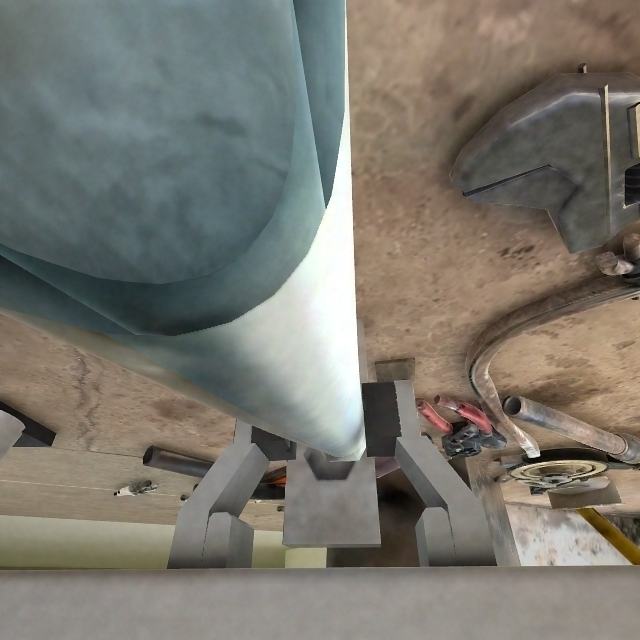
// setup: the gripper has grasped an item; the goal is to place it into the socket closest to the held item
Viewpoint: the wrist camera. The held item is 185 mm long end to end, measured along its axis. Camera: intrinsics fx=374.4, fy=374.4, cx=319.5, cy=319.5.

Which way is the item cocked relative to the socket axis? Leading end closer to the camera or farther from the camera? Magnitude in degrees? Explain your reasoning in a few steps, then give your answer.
If it were straight, the item would be seen about 19° from end-on
It's seen about 6° from end-on
Its rear end leans 19 - 6 = 13° closer to the camera, so its leading end points farther from the camera
So: Farther, 13 degrees
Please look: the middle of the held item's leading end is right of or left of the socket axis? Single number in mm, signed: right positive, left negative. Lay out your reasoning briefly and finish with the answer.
Leading end at (344, 435), socket at (331, 453)
Gap along the axis ≈ 26.8 mm
Pushed straight in, it lands at (347, 451)
Its miss has a component of 16.6 px right
Scale that way ≈ 1.82 px/mm
Offset = 16.6 / 1.82 = 9.1 mm
So: +9.1
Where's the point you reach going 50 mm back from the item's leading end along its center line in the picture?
(336, 423)
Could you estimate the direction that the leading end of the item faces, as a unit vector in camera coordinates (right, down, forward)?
[0.12, 0.37, 0.92]
